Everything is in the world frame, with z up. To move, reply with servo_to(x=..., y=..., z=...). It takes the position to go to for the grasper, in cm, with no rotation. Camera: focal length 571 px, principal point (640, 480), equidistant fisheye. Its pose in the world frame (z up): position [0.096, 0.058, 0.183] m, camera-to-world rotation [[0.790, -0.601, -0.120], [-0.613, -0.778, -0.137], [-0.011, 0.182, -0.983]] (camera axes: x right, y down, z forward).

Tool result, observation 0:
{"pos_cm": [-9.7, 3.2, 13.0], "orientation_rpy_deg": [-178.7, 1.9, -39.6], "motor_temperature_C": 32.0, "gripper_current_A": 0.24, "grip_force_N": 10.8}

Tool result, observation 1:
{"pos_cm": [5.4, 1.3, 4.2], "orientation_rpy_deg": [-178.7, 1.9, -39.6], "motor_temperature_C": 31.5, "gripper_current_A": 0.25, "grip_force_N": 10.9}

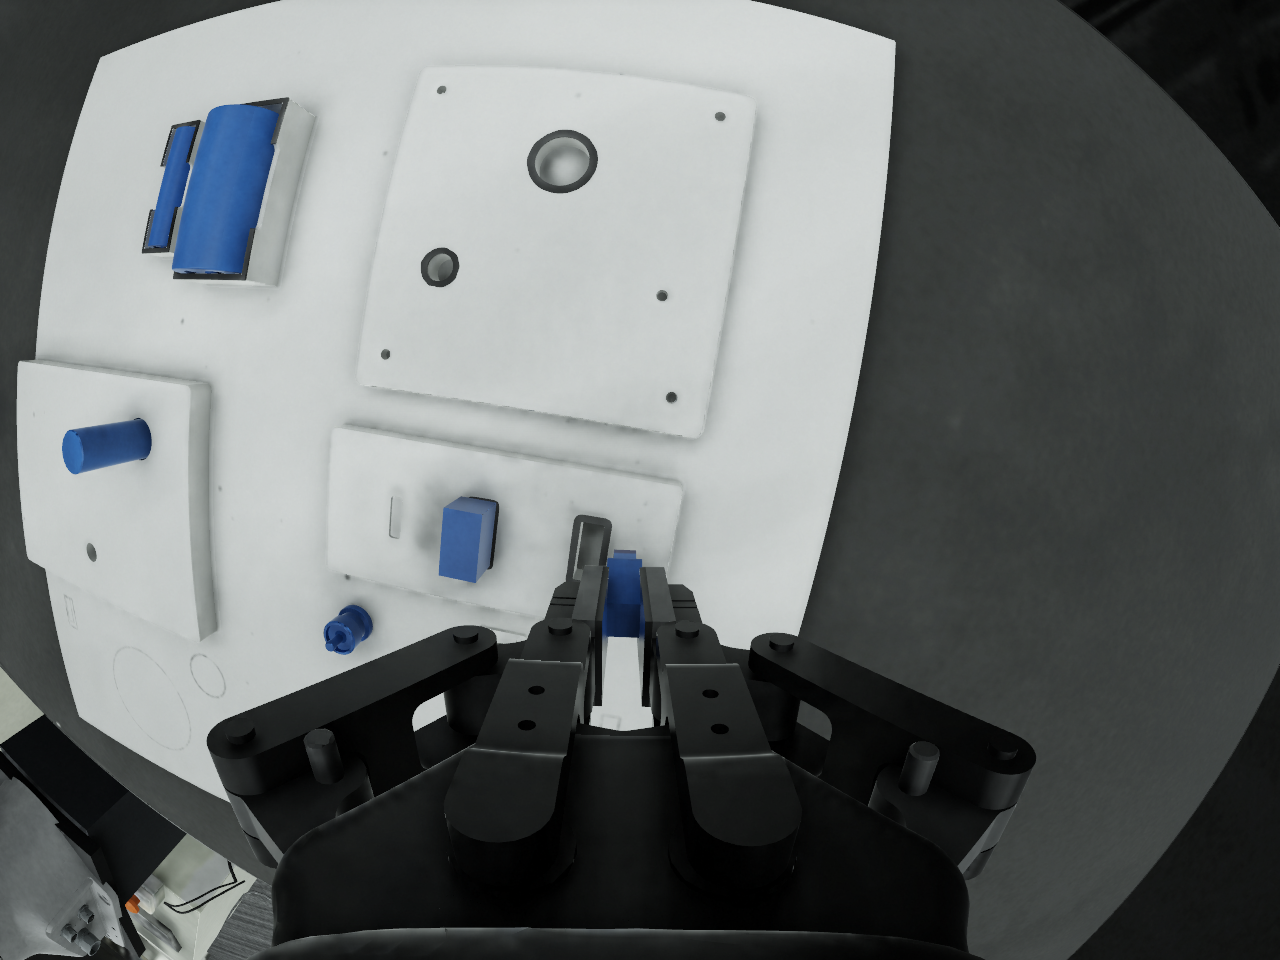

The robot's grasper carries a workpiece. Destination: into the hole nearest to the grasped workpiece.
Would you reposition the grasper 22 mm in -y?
servo_to(x=5.4, y=-0.9, z=4.2)
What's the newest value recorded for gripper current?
0.25 A
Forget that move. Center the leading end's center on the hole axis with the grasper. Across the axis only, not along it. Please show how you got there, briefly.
Now at [5.4, 1.3, 4.2]
Move by [-0.6, 1.0, 0.0]
x: 5.4 - 0.6 = 4.8
y: 1.3 + 1.0 = 2.3
z: 4.2 + 0.0 = 4.2
=> servo_to(x=4.8, y=2.3, z=4.2)
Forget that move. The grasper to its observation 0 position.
servo_to(x=-9.7, y=3.2, z=13.0)
